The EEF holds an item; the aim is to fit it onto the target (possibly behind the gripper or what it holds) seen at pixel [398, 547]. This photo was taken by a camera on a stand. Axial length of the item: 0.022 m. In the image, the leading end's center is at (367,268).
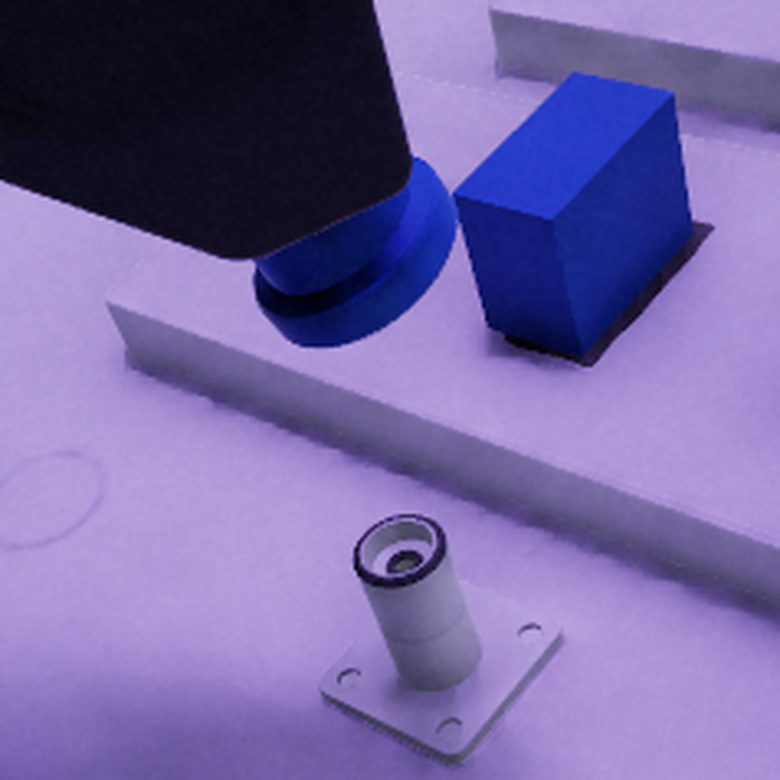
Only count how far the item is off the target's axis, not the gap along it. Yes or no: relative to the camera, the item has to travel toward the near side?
No

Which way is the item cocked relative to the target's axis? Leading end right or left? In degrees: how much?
right, 17 degrees

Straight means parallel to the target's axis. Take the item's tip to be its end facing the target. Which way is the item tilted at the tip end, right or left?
Right

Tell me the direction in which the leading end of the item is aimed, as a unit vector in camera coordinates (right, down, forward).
[0.49, 0.48, 0.73]

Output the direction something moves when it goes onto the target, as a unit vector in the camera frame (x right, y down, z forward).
[0.22, 0.59, 0.77]

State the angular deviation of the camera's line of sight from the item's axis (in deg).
58 degrees

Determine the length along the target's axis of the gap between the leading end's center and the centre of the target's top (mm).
31.2 mm
